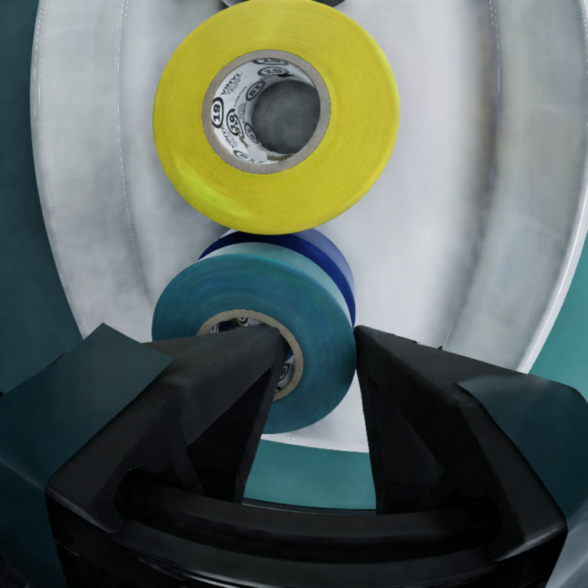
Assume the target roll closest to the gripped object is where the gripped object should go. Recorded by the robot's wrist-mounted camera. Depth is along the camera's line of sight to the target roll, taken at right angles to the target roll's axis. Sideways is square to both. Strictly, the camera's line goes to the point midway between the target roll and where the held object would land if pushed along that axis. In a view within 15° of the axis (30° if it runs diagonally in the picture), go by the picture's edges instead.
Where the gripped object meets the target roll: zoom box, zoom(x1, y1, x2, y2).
zoom(100, 210, 390, 500)
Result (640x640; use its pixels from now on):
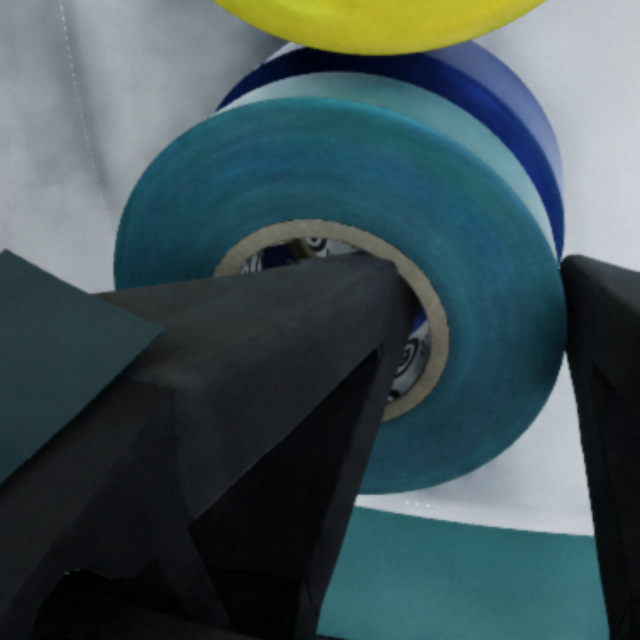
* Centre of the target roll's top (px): (368, 230)
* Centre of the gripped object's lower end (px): (348, 275)
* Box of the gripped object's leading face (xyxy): [163, 71, 555, 428]
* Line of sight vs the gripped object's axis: 31 deg
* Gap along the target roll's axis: 15.0 mm
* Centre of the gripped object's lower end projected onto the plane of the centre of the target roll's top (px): (369, 230)
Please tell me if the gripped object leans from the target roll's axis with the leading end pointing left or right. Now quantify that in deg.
Left, 1 deg
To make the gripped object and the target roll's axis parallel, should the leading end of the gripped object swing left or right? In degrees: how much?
Right, 1 deg
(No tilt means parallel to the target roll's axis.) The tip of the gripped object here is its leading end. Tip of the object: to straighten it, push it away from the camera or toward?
Toward
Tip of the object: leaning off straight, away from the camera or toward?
Away
